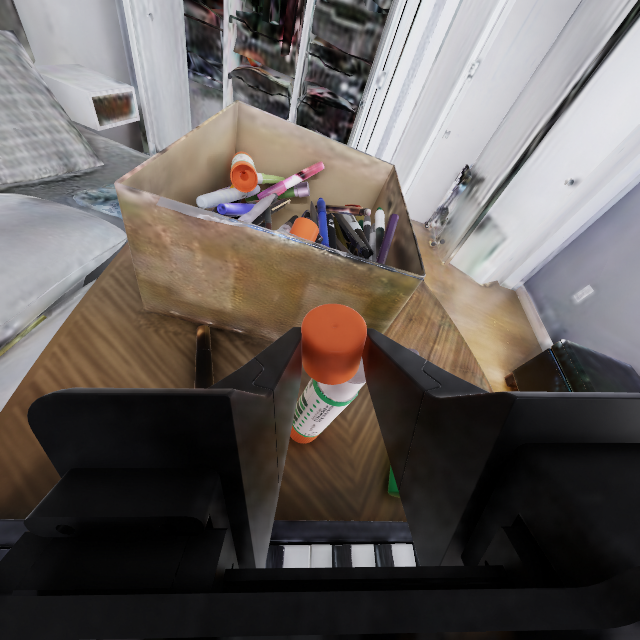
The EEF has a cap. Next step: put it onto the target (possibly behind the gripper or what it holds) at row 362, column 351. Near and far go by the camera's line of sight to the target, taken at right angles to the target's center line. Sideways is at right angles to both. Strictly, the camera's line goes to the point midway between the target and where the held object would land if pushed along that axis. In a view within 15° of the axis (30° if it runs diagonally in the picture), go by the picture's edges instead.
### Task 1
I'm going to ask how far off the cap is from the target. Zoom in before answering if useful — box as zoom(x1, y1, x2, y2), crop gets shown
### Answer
zoom(210, 280, 370, 440)
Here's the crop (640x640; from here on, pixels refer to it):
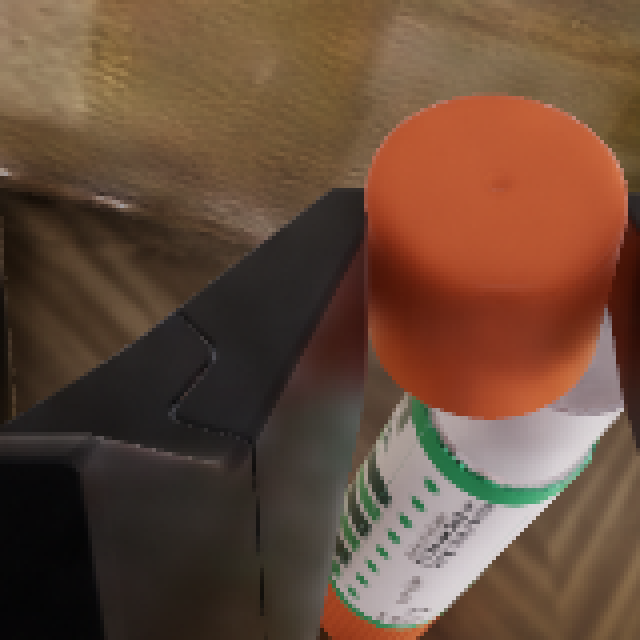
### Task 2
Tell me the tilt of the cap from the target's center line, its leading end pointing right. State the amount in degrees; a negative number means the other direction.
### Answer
14
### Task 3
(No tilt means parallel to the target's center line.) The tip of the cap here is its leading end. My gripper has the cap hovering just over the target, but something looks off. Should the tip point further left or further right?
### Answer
Further left.
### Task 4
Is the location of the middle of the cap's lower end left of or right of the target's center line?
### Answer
Left
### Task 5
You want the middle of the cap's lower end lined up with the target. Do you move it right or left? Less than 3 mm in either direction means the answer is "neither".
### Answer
Right
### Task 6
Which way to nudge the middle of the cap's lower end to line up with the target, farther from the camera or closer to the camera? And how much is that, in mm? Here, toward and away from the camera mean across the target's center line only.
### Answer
Farther, 11.2 mm
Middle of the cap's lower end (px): [483, 315]
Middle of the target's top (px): [566, 329]
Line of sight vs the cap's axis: 34°
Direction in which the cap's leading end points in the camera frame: [-0.03, 0.67, 0.75]
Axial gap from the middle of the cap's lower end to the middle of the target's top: 7.3 mm
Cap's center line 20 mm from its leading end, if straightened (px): [549, 212]
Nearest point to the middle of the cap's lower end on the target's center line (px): [589, 298]
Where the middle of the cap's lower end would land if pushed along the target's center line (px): [463, 347]
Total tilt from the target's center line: 16°
